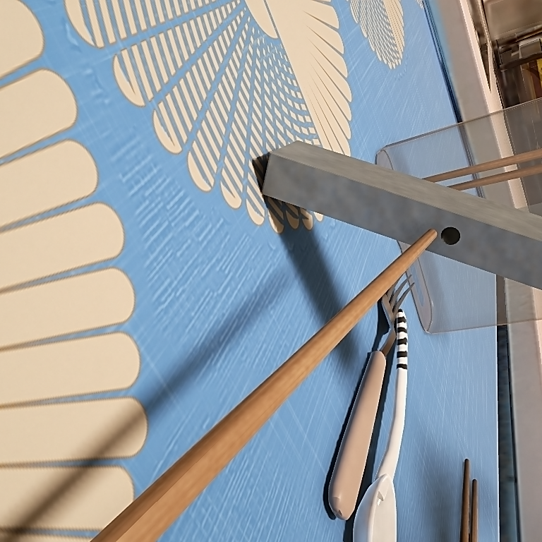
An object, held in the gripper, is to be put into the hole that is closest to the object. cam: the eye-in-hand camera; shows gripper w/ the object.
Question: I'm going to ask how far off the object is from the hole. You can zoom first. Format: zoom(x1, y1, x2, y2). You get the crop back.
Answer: zoom(380, 180, 480, 280)
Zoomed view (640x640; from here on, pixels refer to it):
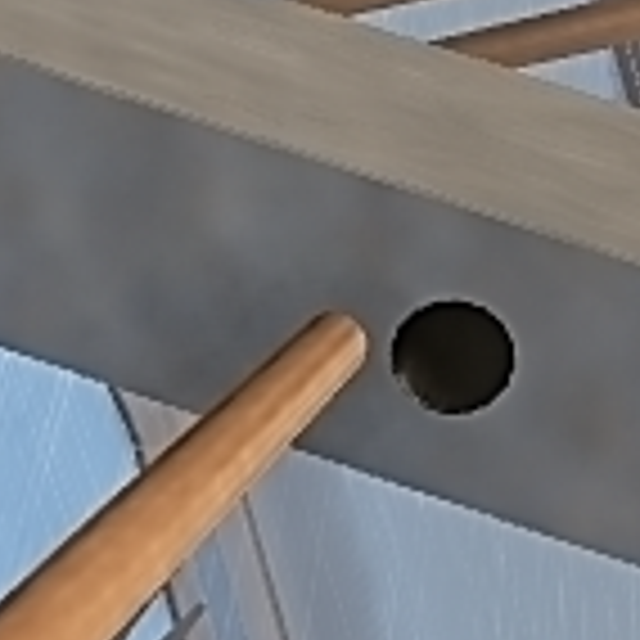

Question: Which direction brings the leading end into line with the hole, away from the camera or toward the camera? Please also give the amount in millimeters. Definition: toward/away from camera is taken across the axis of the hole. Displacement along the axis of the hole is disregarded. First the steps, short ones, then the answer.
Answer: Leading end at (339, 337), hole at (452, 357)
Gap along the axis ≈ 4.2 mm
Pushed straight in, it lands at (349, 316)
Its miss has a component of 3.5 px toward the camera
Scale that way ≈ 17.09 px/mm
Offset = 3.5 / 17.09 = 0.2 mm
Answer: 0.2 mm away

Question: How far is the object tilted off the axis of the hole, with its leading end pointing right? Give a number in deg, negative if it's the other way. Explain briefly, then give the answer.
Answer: Leading end at (339, 337)
30 mm back along its center line: (142, 534)
If it were straight, that would be at (257, 516)
The difference has a component of 100.8 px left
At about 20.81 px/mm, that's 100.8 / 20.81 = 4.8 mm
Its rear end leans asin(4.8 / 30) = 9° that way, so its leading end points right
Answer: 9

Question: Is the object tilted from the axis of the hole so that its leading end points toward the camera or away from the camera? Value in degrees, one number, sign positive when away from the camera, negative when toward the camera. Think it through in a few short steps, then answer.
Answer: Leading end at (339, 337)
30 mm back along its center line: (142, 534)
If it were straight, that would be at (257, 516)
The difference has a component of 63.2 px away from the camera
At about 19.01 px/mm, that's 63.2 / 19.01 = 3.3 mm
Its rear end leans asin(3.3 / 30) = 6° that way, so its leading end points toward the camera
Answer: -6
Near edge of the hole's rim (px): (474, 303)
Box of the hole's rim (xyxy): [390, 300, 514, 414]
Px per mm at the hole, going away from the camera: 17.1
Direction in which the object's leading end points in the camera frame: [0.54, -0.38, 0.76]
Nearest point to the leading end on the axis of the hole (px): (443, 379)
